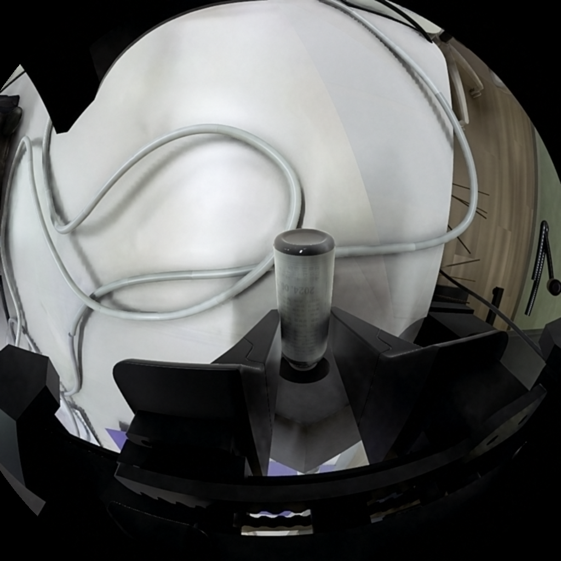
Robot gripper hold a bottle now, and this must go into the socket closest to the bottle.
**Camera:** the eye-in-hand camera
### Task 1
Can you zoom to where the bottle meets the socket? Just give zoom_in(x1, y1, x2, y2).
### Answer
zoom_in(200, 240, 410, 450)
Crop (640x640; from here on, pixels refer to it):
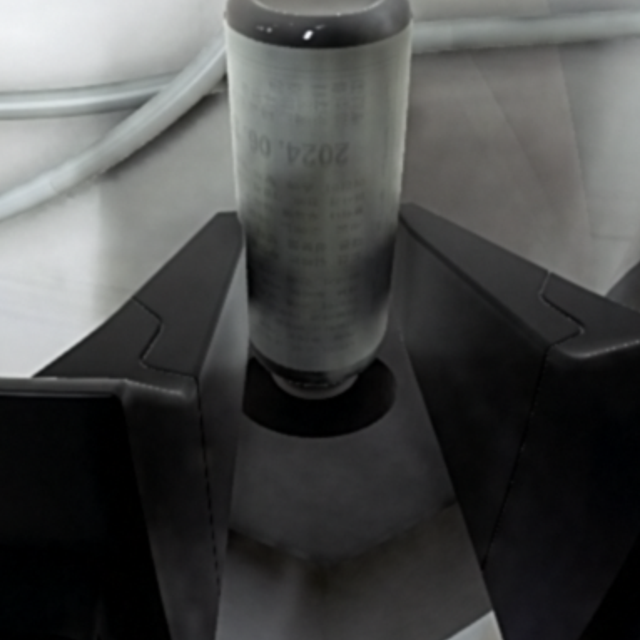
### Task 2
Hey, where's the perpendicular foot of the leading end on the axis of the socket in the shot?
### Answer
[315, 375]
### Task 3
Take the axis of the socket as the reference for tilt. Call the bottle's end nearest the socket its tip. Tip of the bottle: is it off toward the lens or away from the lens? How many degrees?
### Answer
Away from the lens, 15°
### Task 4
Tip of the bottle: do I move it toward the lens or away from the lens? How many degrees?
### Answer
Toward the lens, 15°
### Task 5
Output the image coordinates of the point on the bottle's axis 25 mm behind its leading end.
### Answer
[317, 263]
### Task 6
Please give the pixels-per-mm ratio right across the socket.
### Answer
5.6
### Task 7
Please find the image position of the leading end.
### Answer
[314, 365]
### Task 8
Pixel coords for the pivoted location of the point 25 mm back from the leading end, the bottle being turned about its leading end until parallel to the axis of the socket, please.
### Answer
[317, 240]
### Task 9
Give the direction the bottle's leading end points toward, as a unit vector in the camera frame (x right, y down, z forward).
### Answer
[0.05, 0.86, 0.51]
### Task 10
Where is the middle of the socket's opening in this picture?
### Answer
[314, 385]
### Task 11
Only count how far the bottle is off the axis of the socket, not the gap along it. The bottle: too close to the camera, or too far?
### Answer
Too far
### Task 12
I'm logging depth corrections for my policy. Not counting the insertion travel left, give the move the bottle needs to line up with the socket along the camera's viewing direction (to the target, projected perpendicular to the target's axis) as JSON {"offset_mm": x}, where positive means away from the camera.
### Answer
{"offset_mm": -3.3}
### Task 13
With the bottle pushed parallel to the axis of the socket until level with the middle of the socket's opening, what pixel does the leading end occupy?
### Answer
[314, 374]
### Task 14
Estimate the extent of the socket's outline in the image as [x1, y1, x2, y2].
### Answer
[231, 341, 397, 437]
